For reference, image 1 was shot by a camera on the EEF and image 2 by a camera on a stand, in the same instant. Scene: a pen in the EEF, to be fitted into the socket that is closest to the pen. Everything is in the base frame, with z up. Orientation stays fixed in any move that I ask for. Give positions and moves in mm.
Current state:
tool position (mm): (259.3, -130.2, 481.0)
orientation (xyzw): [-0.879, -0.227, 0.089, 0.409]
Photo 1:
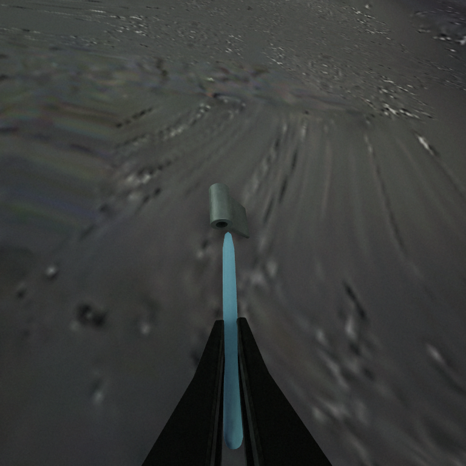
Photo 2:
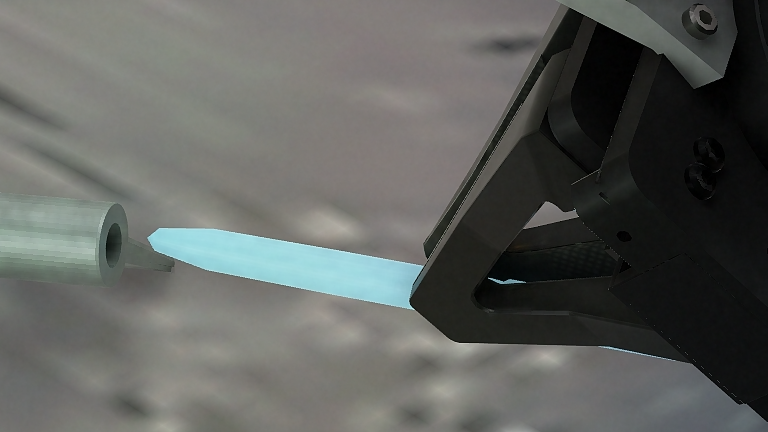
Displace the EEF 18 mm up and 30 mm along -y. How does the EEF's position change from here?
(0.0, -30.0, 18.0)
